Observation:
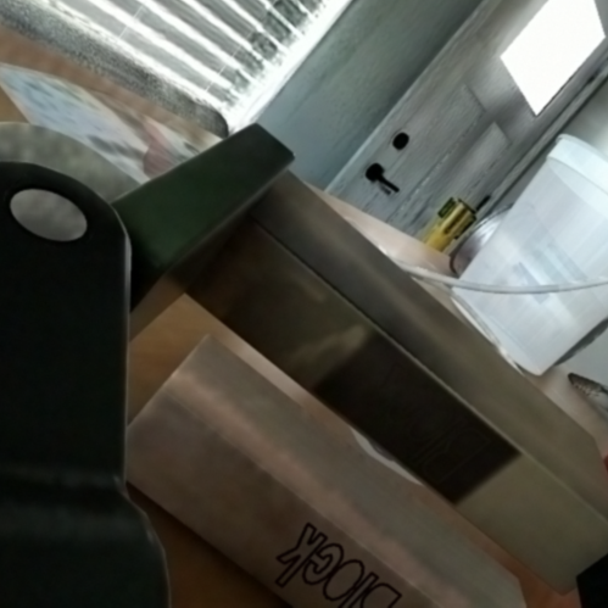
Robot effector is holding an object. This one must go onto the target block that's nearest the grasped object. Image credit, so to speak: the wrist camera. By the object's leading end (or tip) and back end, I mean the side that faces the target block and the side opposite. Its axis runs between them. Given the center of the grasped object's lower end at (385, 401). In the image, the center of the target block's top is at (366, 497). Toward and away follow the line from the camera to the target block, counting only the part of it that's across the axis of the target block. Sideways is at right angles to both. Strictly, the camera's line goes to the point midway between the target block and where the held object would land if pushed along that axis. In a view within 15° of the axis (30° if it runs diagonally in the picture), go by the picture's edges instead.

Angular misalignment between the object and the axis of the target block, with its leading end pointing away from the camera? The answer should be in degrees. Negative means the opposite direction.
8

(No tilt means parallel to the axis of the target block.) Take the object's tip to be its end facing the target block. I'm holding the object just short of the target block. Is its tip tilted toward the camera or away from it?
Away from the camera.

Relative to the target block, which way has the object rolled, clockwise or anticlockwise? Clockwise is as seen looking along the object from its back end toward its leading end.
Anticlockwise

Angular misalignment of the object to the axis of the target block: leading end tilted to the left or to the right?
Left

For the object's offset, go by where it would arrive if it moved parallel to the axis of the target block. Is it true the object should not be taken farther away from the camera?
No

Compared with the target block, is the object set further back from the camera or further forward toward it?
Further forward
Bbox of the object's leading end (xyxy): [171, 223, 562, 599]
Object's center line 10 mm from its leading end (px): (429, 362)
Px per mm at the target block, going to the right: 6.3
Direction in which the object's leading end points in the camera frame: [-0.67, 0.69, 0.28]
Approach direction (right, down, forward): [-0.64, 0.76, 0.12]
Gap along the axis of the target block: 15.1 mm
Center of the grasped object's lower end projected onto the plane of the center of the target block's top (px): (326, 467)
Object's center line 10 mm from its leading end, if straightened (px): (426, 356)
